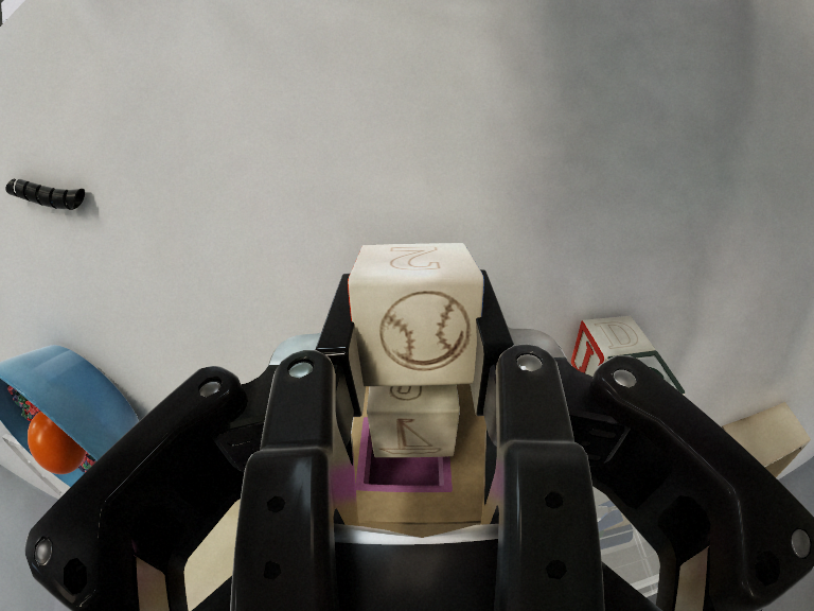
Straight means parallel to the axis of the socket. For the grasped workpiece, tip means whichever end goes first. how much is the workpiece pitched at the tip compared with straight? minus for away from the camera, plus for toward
+9°

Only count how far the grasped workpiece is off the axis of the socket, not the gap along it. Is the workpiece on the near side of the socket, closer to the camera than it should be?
Yes

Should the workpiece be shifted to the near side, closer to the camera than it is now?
No

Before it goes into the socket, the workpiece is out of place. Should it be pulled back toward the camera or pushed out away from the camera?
Pushed out

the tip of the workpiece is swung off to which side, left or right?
right

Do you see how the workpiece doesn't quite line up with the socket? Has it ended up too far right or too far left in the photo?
It's ended up too far right.

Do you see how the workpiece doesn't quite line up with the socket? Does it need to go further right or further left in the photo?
It needs to go further left.

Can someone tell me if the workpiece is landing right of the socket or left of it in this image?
It's landing right of it.
